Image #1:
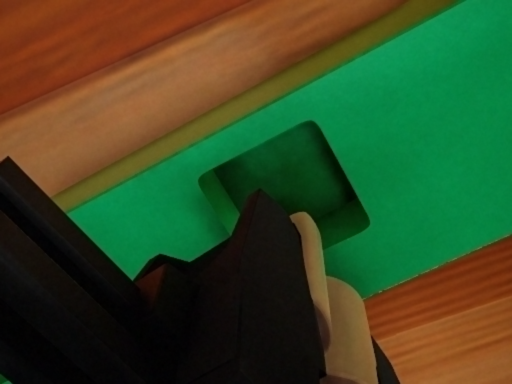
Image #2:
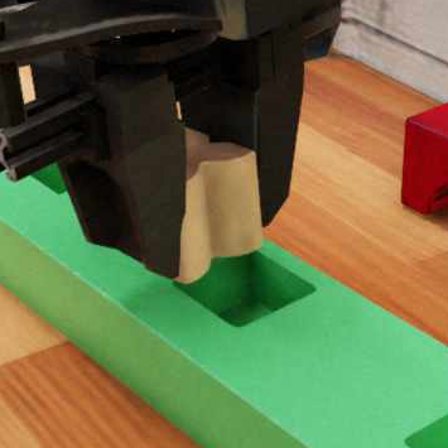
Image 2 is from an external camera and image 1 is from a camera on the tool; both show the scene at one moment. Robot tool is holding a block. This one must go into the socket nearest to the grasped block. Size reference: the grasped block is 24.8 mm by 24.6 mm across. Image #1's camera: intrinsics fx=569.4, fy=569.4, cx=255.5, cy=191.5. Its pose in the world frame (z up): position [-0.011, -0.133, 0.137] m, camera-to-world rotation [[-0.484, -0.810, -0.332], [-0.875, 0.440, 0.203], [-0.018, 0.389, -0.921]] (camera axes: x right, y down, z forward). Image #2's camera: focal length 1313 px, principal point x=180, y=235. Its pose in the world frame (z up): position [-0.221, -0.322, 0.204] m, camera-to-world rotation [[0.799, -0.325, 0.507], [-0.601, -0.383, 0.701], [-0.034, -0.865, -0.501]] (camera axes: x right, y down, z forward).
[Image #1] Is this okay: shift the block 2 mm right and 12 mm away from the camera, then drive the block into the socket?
No. That move goes the wrong way. Swing the block's back end 4° toward the camera, pivoting on its leading end. Shift the block 2 mm right and 12 mm toward the camera. Then push it straight in.
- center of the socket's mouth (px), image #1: x=285, y=202
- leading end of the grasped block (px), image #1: x=278, y=284
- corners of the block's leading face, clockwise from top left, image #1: x=187, y=262, x=307, y=205, x=367, y=306, x=253, y=352
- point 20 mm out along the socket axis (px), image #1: x=288, y=252
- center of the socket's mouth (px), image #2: x=244, y=286
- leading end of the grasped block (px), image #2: x=194, y=247
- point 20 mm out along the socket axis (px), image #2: x=243, y=213
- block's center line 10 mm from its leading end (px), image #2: x=190, y=210
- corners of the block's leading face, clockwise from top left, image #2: x=122, y=249, x=202, y=212, x=268, y=246, x=185, y=287
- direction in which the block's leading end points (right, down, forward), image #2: [0.11, 0.87, 0.49]
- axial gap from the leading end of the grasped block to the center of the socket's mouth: 11 mm
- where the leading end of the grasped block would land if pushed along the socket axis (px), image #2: x=195, y=288
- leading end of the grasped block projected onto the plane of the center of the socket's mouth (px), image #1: x=277, y=254
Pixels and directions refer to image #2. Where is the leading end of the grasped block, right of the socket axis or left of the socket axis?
left
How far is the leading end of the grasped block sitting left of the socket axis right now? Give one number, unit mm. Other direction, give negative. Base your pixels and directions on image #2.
12
